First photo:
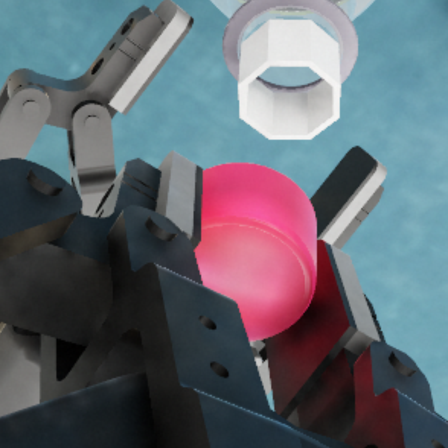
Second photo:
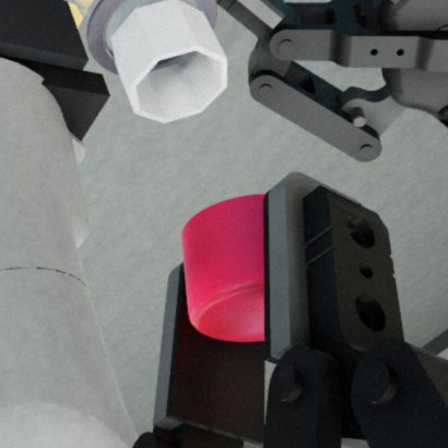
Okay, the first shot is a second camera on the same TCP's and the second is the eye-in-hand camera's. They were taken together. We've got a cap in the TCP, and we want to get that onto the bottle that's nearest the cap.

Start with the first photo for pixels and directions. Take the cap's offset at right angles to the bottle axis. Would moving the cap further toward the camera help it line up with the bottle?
Yes

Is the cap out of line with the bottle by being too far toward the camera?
No

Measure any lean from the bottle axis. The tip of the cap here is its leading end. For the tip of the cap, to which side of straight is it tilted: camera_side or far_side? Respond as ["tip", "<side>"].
["tip", "far_side"]

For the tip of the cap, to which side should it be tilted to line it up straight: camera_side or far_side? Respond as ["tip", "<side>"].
["tip", "camera_side"]

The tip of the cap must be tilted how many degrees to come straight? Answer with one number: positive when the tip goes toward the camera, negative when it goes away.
+14°

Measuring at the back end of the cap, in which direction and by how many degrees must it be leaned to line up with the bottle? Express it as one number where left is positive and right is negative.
-2°

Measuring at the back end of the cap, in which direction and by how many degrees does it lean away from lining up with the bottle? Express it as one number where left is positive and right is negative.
+2°

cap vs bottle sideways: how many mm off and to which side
8.8 mm, left

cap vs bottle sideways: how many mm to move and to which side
8.8 mm, right
